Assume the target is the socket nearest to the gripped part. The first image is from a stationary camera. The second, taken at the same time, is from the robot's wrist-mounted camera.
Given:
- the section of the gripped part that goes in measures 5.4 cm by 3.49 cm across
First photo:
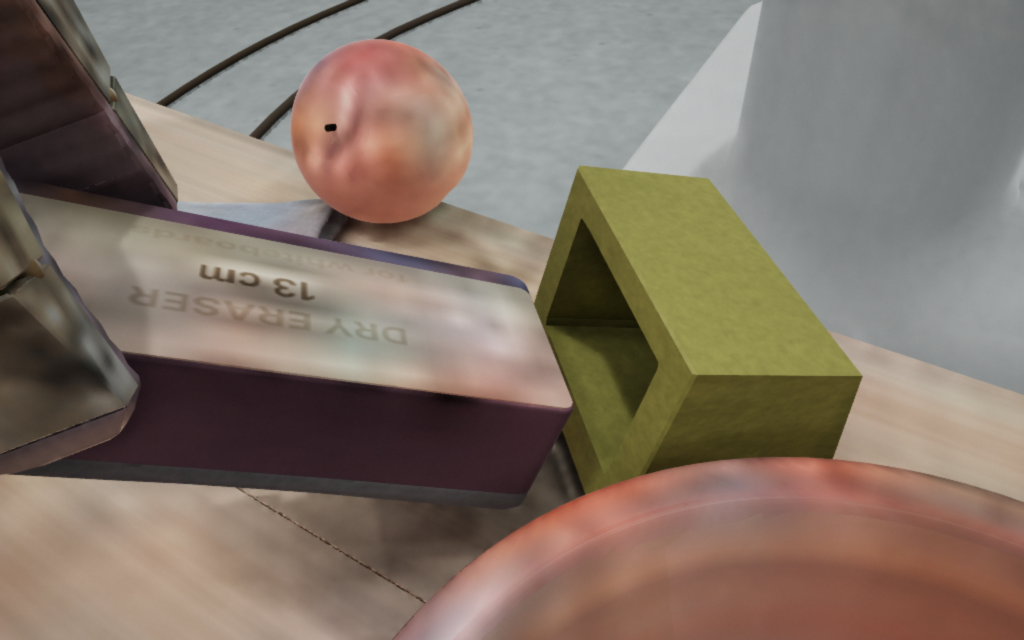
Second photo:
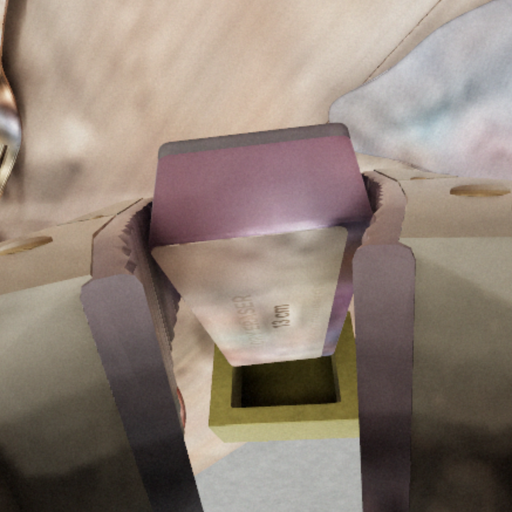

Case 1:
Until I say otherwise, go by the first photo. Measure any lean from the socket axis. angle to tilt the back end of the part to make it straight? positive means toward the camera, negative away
-4°

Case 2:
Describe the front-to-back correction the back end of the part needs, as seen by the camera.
Leaning away from the camera

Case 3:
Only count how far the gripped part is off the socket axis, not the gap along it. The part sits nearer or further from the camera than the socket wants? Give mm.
Further, 10.5 mm.

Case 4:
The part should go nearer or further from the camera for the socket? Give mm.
Nearer, 10.5 mm.

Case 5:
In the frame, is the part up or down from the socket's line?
It's down from the line in the frame.

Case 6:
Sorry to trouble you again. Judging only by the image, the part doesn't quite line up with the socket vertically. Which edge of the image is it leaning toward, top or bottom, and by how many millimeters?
Bottom, 12.3 mm

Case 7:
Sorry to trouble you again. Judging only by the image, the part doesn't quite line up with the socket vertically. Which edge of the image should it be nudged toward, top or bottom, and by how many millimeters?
Top, 12.3 mm

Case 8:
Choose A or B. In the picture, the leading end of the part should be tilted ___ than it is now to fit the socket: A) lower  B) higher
B

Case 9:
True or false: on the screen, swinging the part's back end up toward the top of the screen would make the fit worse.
True

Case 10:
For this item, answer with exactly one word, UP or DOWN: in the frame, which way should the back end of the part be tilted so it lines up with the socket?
DOWN

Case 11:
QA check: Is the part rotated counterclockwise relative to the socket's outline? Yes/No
Yes

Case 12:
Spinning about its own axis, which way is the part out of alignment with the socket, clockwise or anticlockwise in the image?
It's out anticlockwise.
